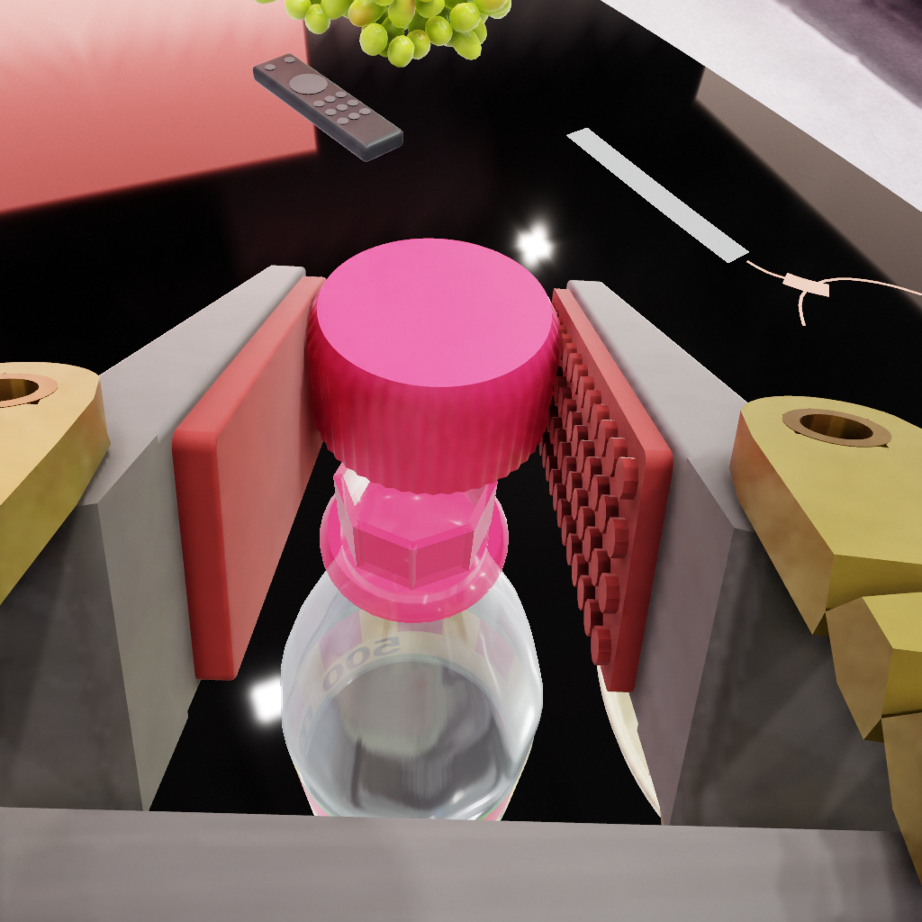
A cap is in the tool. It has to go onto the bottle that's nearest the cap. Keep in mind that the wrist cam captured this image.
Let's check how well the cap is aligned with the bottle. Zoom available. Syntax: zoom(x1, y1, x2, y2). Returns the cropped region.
zoom(160, 200, 560, 600)
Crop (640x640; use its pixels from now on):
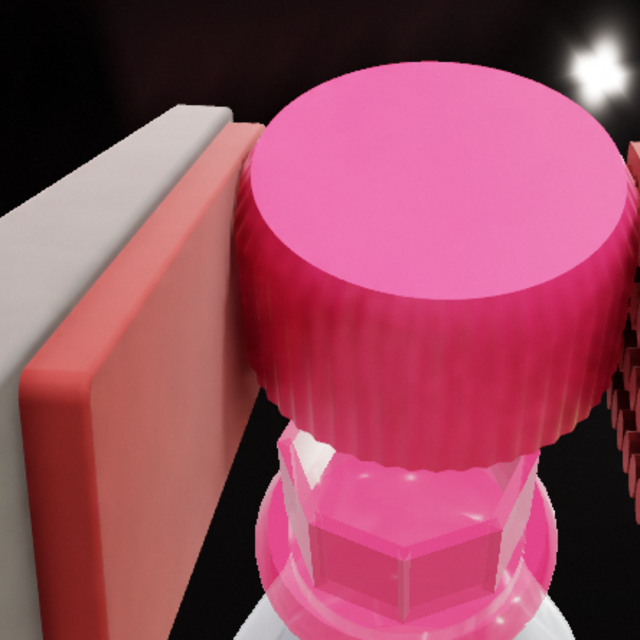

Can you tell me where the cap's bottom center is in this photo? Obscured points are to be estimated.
(434, 326)

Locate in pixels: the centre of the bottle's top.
(409, 446)

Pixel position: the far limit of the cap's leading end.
(436, 205)

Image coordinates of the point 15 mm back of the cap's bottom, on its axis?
(439, 180)

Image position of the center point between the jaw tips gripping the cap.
(437, 261)

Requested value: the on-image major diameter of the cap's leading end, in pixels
373 px

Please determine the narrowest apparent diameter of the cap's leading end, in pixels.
265 px

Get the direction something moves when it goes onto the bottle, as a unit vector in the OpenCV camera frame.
[-0.06, 0.59, 0.81]

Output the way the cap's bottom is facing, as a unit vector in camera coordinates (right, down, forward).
[-0.06, 0.66, 0.75]

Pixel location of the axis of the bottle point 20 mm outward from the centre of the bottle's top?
(411, 309)

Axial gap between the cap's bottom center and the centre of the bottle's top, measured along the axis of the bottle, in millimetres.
21 mm

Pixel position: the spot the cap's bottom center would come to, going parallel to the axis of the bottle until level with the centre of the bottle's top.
(428, 469)

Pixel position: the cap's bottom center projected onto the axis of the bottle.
(412, 301)

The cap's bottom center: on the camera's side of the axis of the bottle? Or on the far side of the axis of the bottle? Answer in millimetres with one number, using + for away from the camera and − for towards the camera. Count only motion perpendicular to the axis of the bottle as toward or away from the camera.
-3

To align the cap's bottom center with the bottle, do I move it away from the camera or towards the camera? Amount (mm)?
away, 3 mm

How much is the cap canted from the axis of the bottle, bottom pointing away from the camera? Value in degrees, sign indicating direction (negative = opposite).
-5

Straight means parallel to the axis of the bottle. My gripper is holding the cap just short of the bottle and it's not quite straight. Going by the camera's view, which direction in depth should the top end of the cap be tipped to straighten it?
Toward the camera
